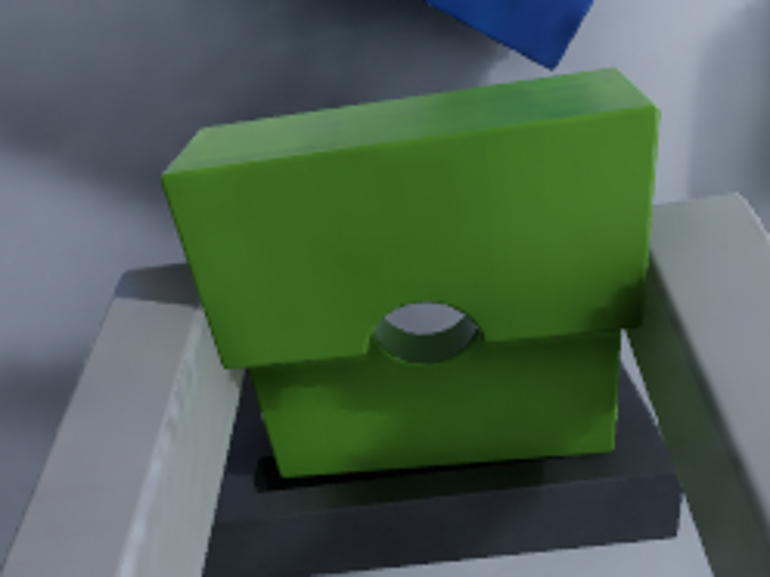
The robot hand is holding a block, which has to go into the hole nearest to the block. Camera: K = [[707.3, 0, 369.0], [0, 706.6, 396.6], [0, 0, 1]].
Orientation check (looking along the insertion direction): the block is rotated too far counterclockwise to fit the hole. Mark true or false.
False

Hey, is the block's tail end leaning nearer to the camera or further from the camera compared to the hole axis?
nearer

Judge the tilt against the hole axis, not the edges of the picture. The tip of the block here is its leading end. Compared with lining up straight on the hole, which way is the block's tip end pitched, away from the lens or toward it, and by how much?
Away from the lens, 2°

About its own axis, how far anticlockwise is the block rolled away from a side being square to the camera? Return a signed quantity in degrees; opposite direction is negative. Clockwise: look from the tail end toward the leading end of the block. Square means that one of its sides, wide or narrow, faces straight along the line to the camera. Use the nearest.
-3
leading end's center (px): (441, 447)
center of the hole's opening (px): (412, 456)
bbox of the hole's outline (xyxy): [251, 419, 584, 493]
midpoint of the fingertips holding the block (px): (421, 273)
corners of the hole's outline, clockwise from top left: (258, 457), (570, 419), (584, 454), (251, 493)
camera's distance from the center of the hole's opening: 13.2 cm
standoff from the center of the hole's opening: 1.4 mm
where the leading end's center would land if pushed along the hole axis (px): (442, 453)
